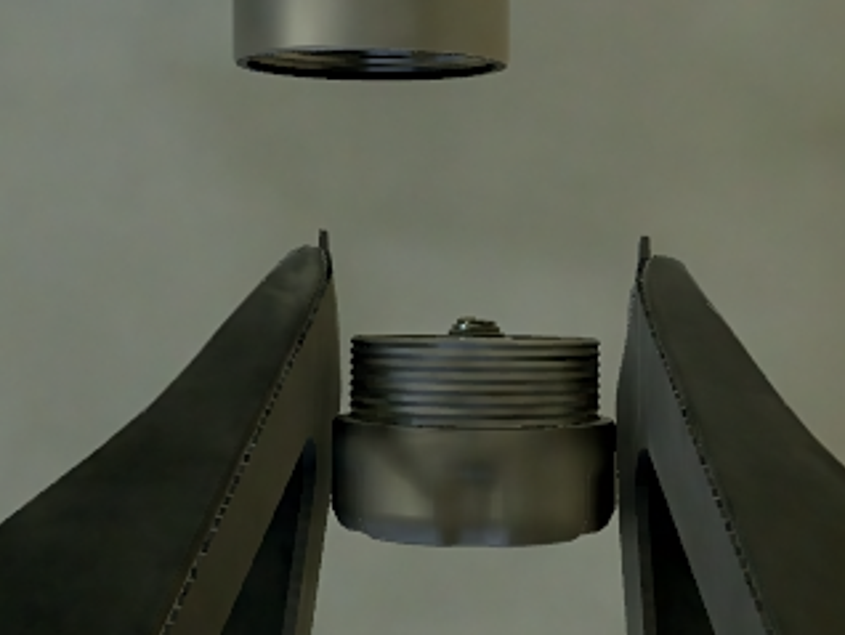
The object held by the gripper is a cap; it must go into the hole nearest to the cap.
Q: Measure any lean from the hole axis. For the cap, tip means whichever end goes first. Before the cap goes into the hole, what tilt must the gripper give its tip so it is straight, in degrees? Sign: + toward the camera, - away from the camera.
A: +5°

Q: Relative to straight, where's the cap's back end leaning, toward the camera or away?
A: It's leaning toward the camera.

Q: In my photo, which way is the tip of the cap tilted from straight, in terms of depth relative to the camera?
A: Away from the camera

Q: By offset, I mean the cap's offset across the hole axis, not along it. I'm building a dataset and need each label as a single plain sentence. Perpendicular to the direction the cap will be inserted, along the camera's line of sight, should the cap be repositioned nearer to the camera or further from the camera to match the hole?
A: It should be repositioned further from the camera.

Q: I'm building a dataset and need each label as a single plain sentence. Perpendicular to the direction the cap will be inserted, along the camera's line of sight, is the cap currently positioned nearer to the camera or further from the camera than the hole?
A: It is positioned nearer to the camera.

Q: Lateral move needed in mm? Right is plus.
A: -9.8 mm

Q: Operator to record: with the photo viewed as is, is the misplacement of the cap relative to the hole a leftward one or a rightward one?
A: Rightward
